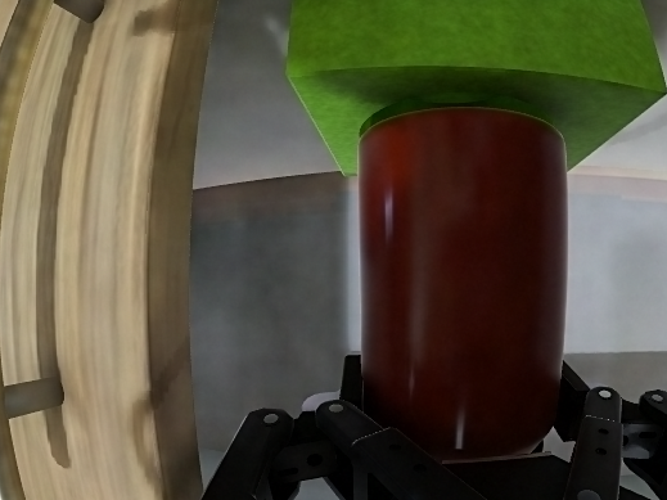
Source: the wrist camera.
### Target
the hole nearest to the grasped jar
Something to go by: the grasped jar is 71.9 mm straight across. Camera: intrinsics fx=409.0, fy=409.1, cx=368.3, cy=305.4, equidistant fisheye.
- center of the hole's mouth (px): (457, 137)
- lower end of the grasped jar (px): (461, 136)
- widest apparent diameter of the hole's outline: 196 px
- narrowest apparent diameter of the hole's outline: 74 px
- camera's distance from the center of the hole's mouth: 16.4 cm
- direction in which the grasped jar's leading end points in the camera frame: [-0.01, -0.99, -0.15]
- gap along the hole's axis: 5.6 mm
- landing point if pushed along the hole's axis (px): (460, 121)
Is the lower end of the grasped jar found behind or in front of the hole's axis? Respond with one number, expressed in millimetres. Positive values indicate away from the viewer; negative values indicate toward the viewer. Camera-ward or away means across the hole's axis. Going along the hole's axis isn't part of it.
-15.2
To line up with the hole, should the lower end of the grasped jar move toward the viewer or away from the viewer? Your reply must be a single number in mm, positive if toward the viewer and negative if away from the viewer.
-15.2
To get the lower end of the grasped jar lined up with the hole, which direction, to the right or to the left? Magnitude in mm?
1.3 mm left
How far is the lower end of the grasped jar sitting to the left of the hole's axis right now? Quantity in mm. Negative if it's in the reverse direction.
-1.3
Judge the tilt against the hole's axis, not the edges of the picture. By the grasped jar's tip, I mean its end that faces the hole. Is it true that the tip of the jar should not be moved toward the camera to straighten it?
Yes
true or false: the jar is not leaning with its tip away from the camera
true
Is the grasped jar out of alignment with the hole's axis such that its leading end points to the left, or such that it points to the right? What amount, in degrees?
1 degree right
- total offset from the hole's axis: 15.2 mm
